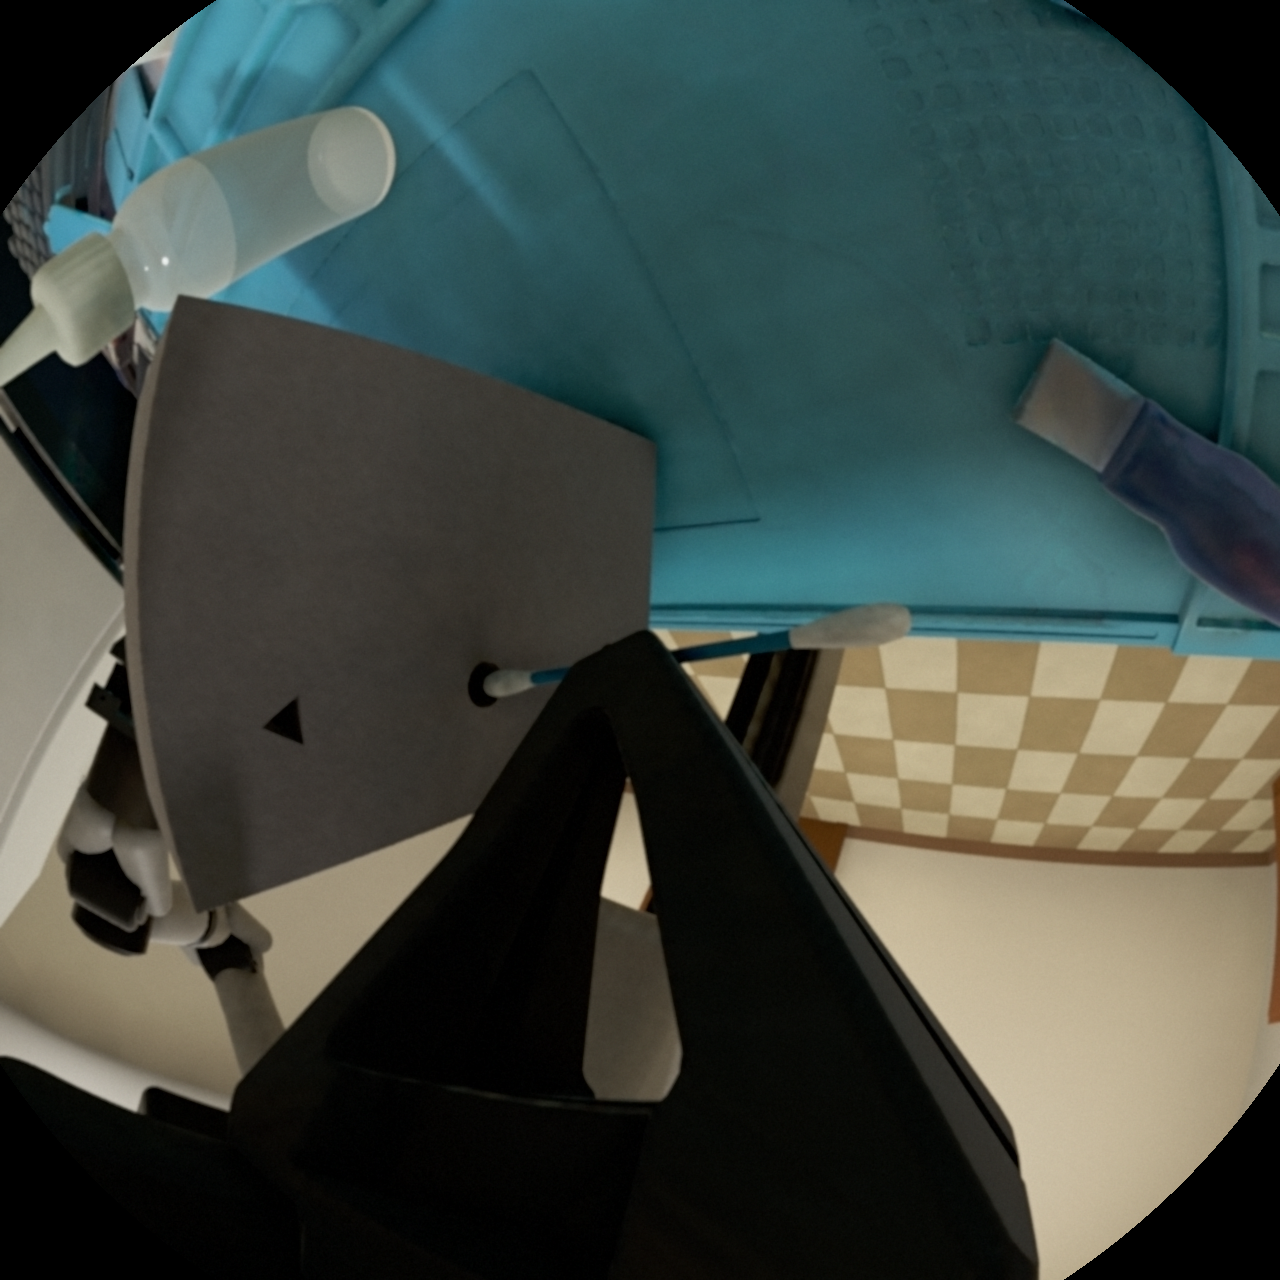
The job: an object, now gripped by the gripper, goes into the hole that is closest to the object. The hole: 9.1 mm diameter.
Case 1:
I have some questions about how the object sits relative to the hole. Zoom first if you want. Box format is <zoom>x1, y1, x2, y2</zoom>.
<zoom>390, 600, 590, 800</zoom>
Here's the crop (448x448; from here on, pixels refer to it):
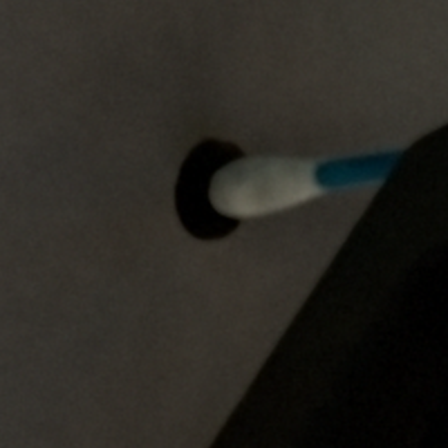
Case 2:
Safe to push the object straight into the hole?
Not yet. Swing the object's rear end 12.2° toward the bottom of the picture and 9.7° to the far side, pivoting on its leading end. Then guide it straight in.
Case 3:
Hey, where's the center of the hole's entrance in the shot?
x=215, y=190
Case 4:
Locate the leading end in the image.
x=218, y=191
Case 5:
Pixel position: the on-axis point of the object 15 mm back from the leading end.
x=329, y=175
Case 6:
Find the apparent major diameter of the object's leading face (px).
47
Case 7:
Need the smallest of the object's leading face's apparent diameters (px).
37
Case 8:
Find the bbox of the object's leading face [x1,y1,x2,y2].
[199, 168, 237, 214]
